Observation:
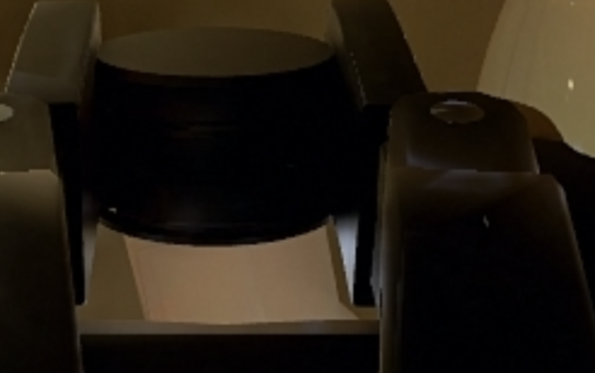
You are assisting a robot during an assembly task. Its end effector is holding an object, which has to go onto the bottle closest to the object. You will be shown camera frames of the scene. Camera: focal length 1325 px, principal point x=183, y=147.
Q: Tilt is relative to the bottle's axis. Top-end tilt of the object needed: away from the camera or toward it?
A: The top end needs tilting 7° toward the camera.
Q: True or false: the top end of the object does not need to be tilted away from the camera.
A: True
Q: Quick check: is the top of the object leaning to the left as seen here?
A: No.
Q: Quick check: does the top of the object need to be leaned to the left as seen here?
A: Yes.
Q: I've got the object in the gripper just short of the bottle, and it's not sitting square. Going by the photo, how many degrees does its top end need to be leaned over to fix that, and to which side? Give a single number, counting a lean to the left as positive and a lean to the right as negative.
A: 12°
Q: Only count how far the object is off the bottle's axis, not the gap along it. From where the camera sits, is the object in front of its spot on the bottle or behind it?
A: in front
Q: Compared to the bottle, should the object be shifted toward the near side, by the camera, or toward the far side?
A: Toward the far side, 6.7 mm.
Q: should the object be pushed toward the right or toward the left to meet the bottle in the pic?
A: toward the right
